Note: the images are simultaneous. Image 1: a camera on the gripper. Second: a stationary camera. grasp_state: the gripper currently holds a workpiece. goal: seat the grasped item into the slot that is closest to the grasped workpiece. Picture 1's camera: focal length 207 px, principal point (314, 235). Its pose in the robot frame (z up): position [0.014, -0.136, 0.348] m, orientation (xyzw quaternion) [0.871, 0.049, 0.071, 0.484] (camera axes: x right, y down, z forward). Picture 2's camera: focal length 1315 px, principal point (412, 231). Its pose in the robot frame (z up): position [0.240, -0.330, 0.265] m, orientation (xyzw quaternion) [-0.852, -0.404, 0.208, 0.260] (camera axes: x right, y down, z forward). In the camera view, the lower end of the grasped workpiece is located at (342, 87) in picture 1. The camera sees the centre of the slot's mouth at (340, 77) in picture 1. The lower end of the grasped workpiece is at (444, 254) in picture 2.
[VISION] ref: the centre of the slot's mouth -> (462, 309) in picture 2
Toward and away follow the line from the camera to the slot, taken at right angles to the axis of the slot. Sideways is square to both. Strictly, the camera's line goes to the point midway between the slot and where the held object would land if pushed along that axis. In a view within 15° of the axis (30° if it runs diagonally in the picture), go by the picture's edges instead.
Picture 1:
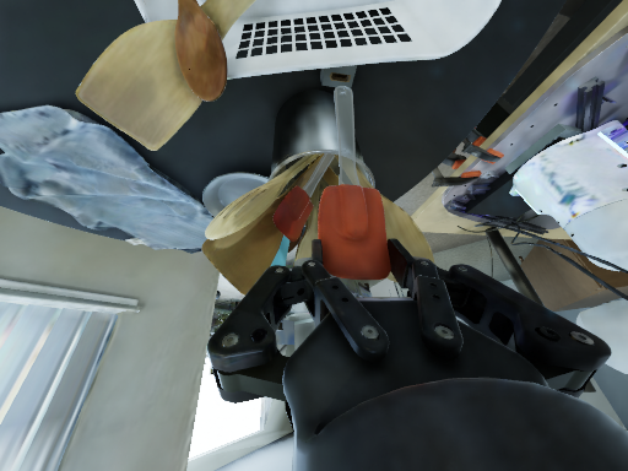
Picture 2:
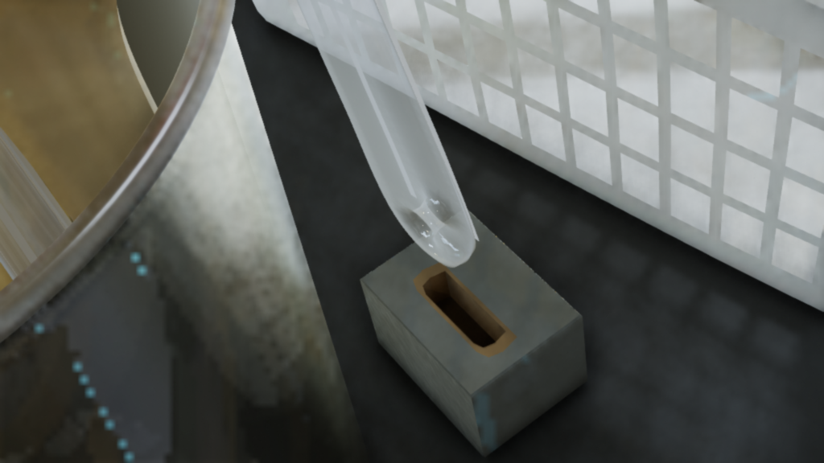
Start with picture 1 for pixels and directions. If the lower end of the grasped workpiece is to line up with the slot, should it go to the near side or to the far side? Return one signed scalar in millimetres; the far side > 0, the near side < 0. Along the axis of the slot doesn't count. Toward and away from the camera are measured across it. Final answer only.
-1.8

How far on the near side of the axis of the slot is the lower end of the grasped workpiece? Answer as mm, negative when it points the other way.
-1.8

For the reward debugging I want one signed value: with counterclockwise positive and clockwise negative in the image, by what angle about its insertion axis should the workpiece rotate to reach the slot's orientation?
-6°

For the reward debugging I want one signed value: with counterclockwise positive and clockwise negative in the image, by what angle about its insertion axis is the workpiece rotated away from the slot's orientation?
6°

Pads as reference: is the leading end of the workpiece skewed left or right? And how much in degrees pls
right, 1 degree

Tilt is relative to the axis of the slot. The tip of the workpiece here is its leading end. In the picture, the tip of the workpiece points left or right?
right

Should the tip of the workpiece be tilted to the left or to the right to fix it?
The tip should be tilted to the left.

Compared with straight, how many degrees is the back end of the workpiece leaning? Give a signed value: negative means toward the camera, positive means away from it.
+2°

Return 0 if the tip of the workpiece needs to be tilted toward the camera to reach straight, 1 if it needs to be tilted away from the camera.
1
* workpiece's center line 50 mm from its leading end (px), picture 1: (344, 111)
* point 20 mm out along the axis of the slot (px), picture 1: (342, 84)
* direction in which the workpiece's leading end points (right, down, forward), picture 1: [0.02, -0.89, 0.46]
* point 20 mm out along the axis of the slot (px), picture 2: (451, 255)
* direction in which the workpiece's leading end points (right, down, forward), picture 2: [0.26, 0.61, 0.75]
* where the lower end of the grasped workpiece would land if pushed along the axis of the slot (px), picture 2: (456, 315)
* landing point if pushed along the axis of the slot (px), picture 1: (340, 79)

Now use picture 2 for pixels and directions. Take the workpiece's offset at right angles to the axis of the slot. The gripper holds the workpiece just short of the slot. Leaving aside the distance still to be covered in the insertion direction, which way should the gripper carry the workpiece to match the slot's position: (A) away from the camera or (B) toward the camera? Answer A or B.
A

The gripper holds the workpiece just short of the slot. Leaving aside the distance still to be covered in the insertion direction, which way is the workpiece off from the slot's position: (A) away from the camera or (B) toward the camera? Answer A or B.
B
